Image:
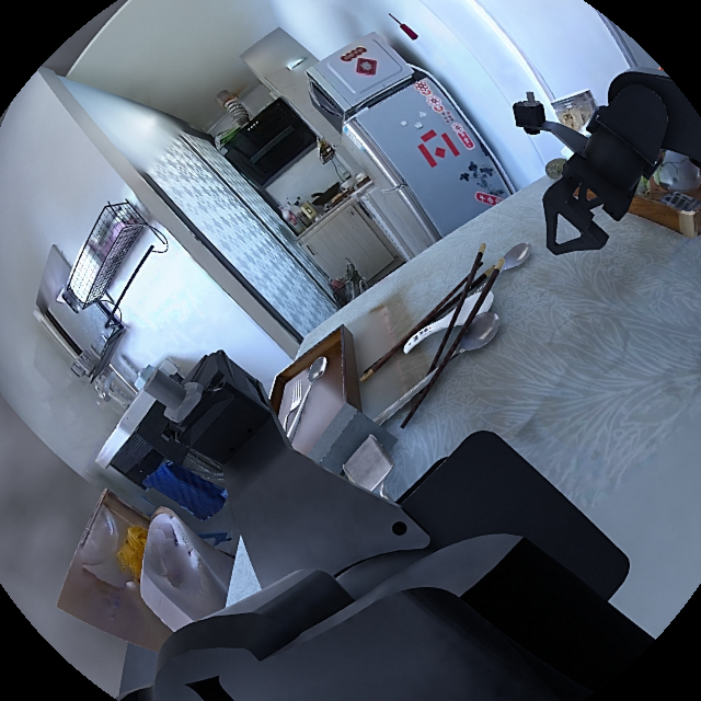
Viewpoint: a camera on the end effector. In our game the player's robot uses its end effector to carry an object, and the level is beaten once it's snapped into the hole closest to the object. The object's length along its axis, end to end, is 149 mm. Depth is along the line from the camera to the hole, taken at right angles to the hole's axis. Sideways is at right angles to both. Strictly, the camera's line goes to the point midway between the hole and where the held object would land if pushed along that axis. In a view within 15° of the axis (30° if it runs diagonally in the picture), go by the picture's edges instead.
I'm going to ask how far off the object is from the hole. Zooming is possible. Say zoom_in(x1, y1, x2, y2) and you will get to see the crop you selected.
zoom_in(300, 370, 430, 500)
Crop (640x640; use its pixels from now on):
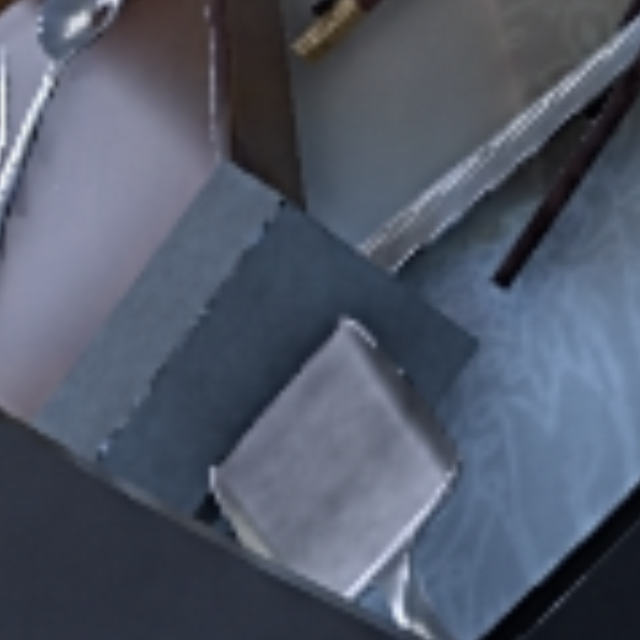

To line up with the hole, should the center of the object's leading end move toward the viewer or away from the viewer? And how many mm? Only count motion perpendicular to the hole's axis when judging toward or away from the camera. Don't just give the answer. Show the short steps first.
Leading end at (278, 395), hole at (246, 462)
Gap along the axis ≈ 5.6 mm
Pushed straight in, it lands at (263, 383)
Its miss has a component of 41.8 px toward the viewer
Scale that way ≈ 4.33 px/mm
Offset = 41.8 / 4.33 = 9.7 mm
Answer: 9.7 mm away

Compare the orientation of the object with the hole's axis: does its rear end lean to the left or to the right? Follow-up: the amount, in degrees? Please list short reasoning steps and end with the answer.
Leading end at (278, 395)
50 mm back along its center line: (396, 559)
If it were straight, that would be at (438, 531)
The difference has a component of 49.5 px to the left
At about 6.8 px/mm, that's 49.5 / 6.8 = 7.3 mm
Its rear end leans asin(7.3 / 50) = 8° that way, so its leading end points to the right
Answer: 8° left
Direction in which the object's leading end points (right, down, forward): [-0.33, -0.19, 0.93]
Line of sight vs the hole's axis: 40°
